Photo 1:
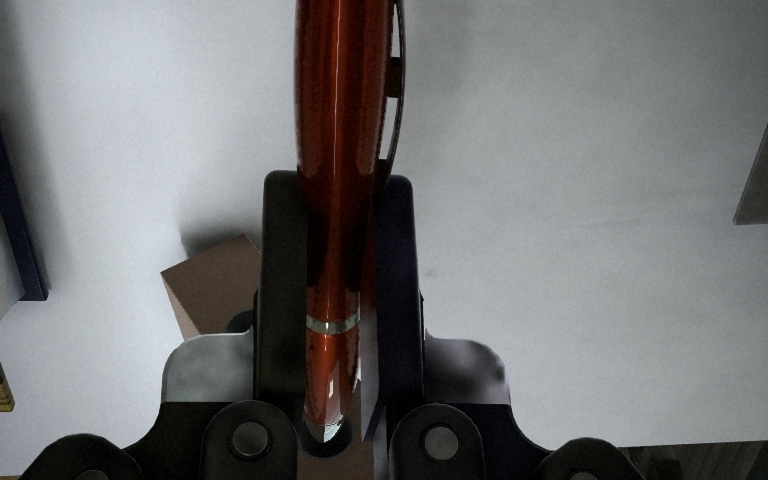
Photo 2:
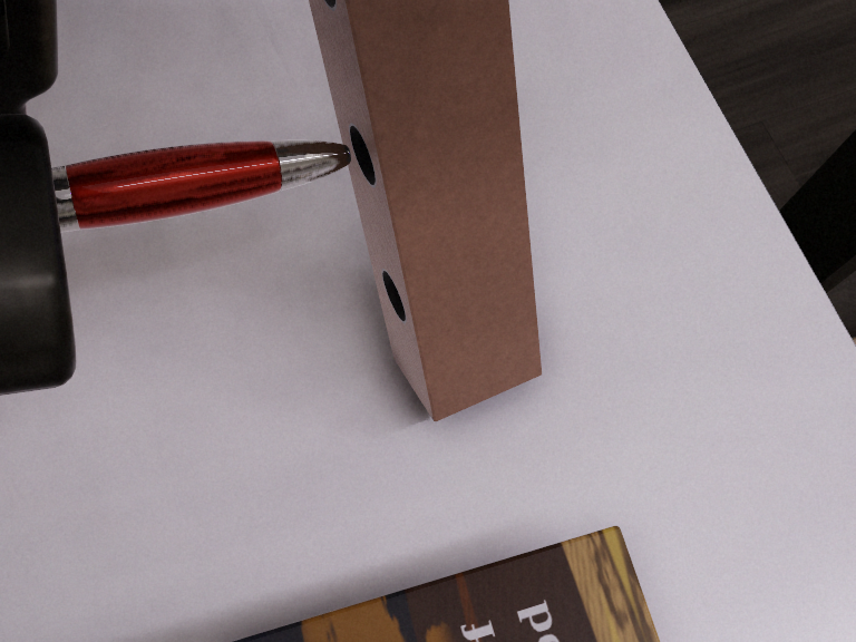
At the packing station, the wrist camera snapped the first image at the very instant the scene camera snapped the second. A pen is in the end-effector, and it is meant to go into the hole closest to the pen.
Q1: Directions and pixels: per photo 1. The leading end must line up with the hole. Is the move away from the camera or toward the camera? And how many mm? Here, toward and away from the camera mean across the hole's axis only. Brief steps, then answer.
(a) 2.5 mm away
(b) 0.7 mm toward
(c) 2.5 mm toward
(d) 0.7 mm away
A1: Photo 1: leading end at (323, 435), hole at (325, 433)
Photo 2: leading end at (348, 154), hole at (362, 155)
Let g be the gap along the axis, d the offset away from photo 1's camera, and s the offset to the right in photo 1
s ≈ -0.5 mm
In photo 1 it looks -0.4 mm out along the axis: 0.56 g + 0.83 d = -0.4
In photo 2 it looks 2.5 mm out along the axis: 0.98 g + 0.17 d + 0.13 s = 2.5
Solving: g = 3.1 mm, d = -2.5 mm
Answer: a

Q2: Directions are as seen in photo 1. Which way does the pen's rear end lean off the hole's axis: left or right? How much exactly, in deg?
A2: right, 6°

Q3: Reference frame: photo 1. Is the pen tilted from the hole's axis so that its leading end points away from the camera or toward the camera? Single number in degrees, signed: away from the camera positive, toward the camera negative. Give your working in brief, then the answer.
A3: Leading end at (323, 435)
50 mm back along its center line: (327, 315)
If it were straight, that would be at (293, 287)
The difference has a component of 32.0 px toward the camera
At about 4.01 px/mm, that's 32.0 / 4.01 = 8.0 mm
Its rear end leans asin(8.0 / 50) = 9° that way, so its leading end points away from the camera
Answer: 9
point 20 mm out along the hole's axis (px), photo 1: (314, 381)
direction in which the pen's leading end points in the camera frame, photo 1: [-0.07, 0.61, 0.79]
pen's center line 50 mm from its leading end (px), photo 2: (90, 196)
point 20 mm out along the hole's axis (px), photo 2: (270, 189)
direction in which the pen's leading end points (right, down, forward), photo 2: [0.93, -0.21, 0.31]
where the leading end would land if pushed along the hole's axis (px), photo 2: (362, 149)
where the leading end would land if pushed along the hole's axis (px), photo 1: (325, 443)

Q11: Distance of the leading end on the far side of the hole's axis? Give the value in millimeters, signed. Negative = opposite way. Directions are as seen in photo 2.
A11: -2.3

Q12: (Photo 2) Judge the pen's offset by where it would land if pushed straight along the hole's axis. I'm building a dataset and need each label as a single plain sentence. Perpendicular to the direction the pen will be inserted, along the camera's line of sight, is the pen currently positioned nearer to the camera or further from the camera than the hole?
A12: It is positioned nearer to the camera.

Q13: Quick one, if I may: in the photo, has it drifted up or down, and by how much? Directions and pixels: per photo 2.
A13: Up, 1.2 mm
